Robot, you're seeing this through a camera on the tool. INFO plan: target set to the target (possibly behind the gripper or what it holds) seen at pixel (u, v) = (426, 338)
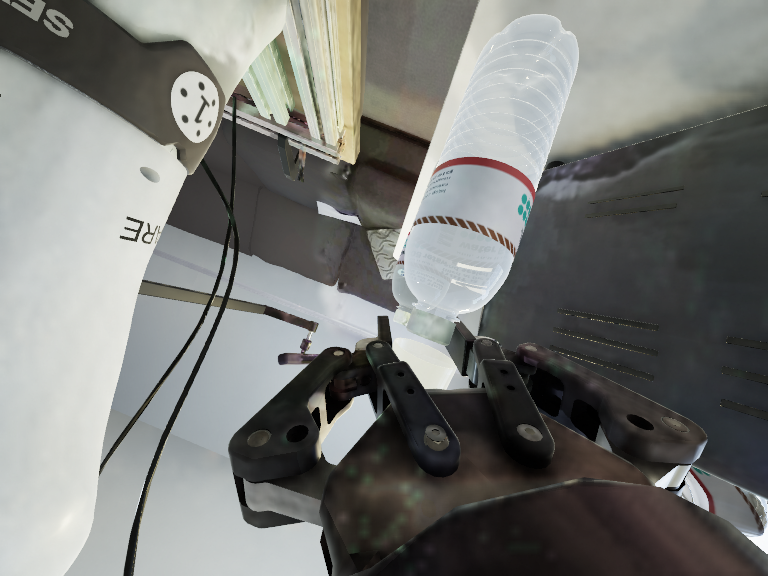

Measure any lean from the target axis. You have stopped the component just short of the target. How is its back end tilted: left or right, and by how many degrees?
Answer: Left, 2°
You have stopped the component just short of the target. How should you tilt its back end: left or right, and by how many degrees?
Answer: Right, 2°
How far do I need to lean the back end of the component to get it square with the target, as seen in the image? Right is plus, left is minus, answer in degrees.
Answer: 2°
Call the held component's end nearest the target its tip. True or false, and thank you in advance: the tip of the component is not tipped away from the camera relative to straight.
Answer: True
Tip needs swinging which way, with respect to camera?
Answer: Away from the camera.
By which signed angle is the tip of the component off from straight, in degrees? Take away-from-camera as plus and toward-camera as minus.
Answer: -9°
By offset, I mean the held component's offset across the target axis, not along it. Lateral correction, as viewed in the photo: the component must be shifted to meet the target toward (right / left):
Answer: Left
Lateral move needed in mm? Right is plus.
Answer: -2.0 mm
